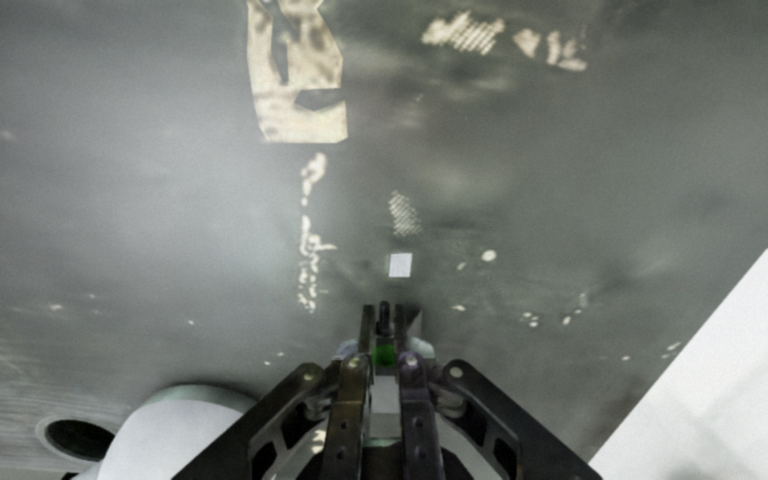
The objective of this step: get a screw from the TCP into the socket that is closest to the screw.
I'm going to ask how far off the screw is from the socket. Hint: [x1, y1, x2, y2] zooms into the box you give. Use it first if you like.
[310, 280, 430, 400]
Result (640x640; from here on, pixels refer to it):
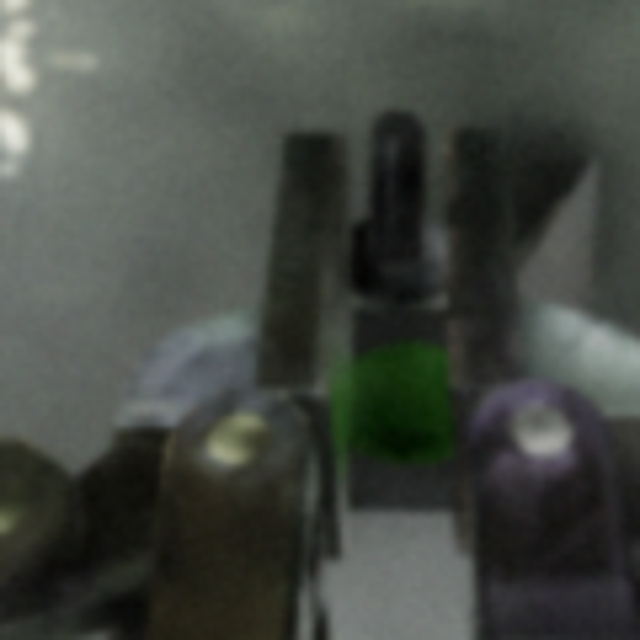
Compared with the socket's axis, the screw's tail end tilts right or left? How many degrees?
1° right
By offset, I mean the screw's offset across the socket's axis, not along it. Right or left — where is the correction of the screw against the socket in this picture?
Right
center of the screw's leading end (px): [394, 286]
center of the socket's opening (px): [409, 401]
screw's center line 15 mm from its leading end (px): [396, 174]
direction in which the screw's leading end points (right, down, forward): [-0.02, 0.93, 0.37]
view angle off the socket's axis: 42°
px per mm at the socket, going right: 8.7
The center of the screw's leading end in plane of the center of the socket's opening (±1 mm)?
no
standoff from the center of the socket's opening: 15 mm
